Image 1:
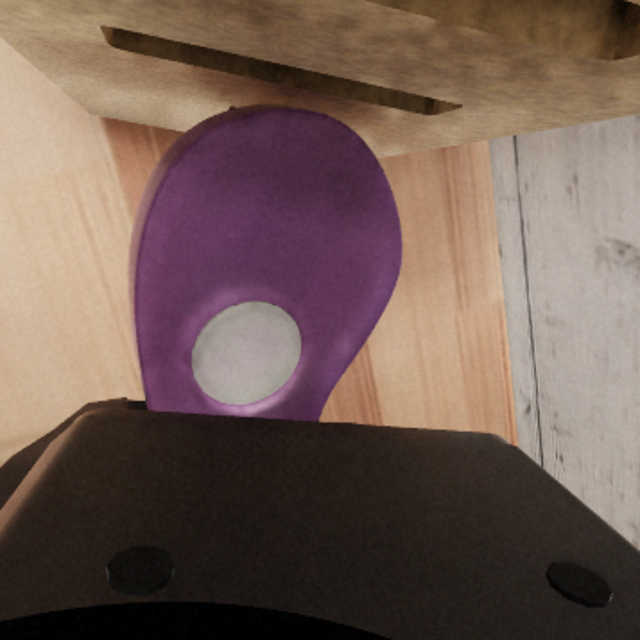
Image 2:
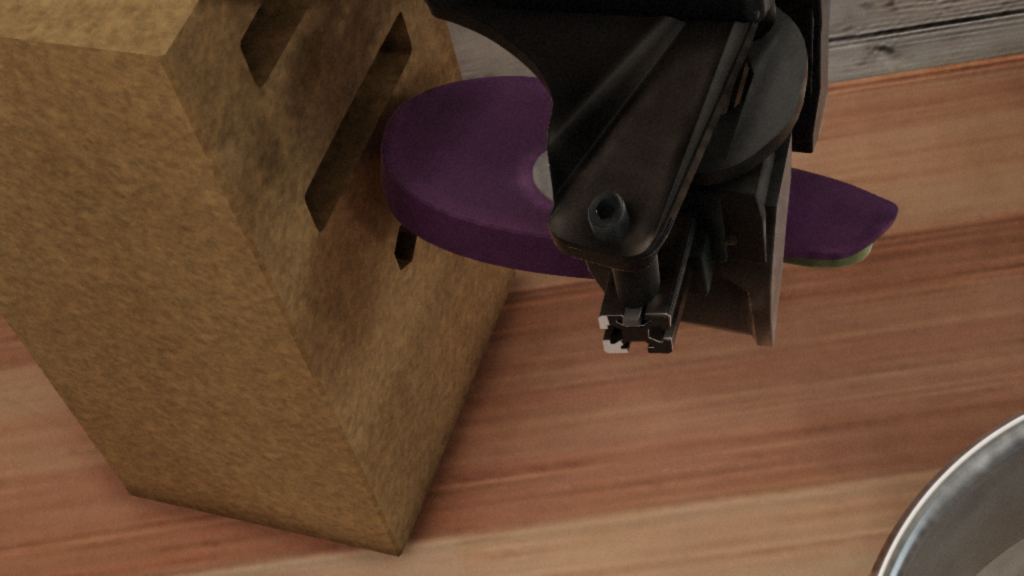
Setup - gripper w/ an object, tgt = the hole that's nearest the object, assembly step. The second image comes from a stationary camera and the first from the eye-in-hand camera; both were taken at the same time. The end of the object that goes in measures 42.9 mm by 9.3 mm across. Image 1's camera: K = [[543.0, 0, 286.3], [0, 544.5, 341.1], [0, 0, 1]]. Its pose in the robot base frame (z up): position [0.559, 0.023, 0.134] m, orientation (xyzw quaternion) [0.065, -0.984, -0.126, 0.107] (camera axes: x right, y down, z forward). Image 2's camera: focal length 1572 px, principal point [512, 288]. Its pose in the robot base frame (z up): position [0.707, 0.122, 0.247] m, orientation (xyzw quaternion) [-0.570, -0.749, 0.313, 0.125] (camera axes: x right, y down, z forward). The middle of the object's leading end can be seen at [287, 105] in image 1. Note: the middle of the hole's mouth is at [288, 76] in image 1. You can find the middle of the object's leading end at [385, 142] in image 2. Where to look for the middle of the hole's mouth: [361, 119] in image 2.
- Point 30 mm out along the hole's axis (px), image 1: [254, 311]
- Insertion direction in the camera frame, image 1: [0.16, -0.96, -0.23]
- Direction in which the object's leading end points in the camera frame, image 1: [0.10, -0.91, -0.41]
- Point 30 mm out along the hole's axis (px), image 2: [526, 140]
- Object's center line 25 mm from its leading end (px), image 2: [525, 167]
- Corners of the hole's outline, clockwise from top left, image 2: [400, 8], [413, 50], [320, 236], [302, 196]
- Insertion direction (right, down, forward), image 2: [-0.93, -0.15, 0.33]
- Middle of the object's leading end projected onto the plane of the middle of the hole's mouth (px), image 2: [374, 140]
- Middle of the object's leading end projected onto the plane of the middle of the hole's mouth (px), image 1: [289, 89]
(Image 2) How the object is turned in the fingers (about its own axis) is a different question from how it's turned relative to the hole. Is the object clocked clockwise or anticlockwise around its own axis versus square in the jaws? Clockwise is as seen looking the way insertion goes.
Clockwise
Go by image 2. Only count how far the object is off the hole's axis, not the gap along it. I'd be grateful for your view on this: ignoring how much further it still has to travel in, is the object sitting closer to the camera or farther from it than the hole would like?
farther
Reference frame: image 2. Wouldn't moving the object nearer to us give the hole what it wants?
Yes
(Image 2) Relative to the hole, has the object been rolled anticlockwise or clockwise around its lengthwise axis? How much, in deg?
12° clockwise
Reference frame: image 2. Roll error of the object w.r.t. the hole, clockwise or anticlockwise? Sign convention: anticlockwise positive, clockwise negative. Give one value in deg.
-12
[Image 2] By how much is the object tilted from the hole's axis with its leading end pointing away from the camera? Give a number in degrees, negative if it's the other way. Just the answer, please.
-11
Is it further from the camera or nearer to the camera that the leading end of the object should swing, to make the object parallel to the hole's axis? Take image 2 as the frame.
Further
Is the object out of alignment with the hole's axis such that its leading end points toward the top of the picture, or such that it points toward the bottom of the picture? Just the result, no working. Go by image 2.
Up
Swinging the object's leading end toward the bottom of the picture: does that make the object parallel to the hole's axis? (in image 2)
Yes
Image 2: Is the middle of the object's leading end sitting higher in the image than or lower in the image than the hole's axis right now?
Lower
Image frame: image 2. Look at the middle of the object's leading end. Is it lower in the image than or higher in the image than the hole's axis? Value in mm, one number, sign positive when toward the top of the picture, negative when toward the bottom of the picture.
-3
